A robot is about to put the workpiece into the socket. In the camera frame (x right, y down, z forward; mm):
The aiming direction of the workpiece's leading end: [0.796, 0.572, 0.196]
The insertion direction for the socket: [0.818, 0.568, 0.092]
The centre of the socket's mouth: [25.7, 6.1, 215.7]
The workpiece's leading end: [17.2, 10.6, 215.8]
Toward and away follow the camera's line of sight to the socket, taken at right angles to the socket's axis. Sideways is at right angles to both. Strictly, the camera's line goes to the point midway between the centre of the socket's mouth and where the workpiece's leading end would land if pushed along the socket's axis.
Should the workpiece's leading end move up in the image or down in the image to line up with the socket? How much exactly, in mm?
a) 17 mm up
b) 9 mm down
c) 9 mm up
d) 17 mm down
c

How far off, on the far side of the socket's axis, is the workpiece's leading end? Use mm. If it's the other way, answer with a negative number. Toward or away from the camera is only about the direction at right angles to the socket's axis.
0

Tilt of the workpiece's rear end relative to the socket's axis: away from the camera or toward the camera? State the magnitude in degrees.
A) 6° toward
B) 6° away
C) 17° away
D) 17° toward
A

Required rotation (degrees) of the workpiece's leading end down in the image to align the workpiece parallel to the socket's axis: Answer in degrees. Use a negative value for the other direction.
-1
